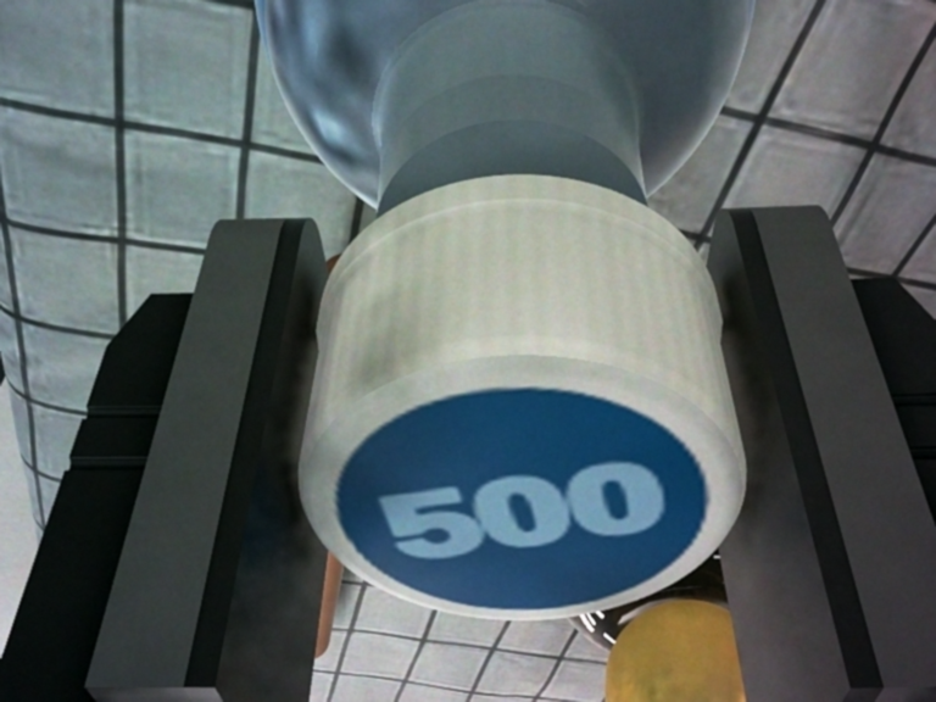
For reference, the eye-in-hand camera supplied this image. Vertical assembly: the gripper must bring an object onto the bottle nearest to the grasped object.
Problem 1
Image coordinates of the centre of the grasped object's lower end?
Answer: (517, 336)

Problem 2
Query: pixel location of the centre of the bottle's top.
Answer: (511, 239)

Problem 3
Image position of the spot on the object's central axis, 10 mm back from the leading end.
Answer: (519, 432)

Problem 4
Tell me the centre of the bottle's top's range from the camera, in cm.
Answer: 9.2 cm

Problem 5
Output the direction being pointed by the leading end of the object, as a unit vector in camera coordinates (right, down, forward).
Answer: [0.02, -0.71, 0.71]

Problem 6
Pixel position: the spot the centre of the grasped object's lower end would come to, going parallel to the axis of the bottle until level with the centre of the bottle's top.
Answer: (513, 222)

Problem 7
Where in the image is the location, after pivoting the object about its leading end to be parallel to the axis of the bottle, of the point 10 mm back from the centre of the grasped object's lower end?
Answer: (521, 431)

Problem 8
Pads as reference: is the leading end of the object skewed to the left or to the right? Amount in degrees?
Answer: 0.3 degrees right

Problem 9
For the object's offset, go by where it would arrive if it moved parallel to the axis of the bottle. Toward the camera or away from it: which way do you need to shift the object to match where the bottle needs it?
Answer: Away

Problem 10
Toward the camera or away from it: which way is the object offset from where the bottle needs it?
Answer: Toward

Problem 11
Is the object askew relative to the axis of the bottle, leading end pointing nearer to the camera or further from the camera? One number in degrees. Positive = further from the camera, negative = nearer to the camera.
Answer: -0.5

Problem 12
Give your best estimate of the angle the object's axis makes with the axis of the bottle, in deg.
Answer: 1.0
